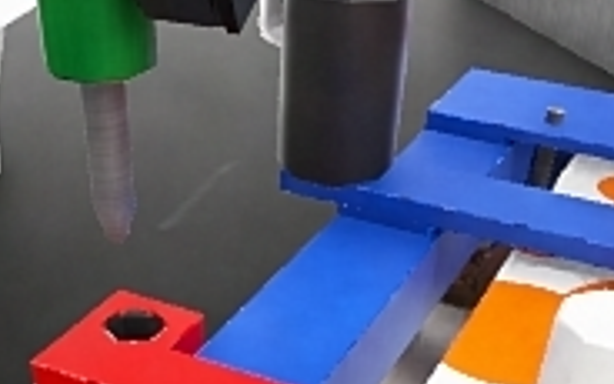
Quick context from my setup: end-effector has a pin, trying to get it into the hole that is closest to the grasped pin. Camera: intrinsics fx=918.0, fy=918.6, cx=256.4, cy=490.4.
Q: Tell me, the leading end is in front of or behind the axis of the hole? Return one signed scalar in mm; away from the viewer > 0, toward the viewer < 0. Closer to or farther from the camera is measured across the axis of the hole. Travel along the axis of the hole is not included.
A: +3.0
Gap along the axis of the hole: 12.9 mm
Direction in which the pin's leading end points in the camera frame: [-0.01, 0.75, 0.66]
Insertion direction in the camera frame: [-0.03, 0.74, 0.67]
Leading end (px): [117, 238]
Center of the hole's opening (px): [134, 324]
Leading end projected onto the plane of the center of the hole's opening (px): [123, 314]
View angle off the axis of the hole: 58 deg
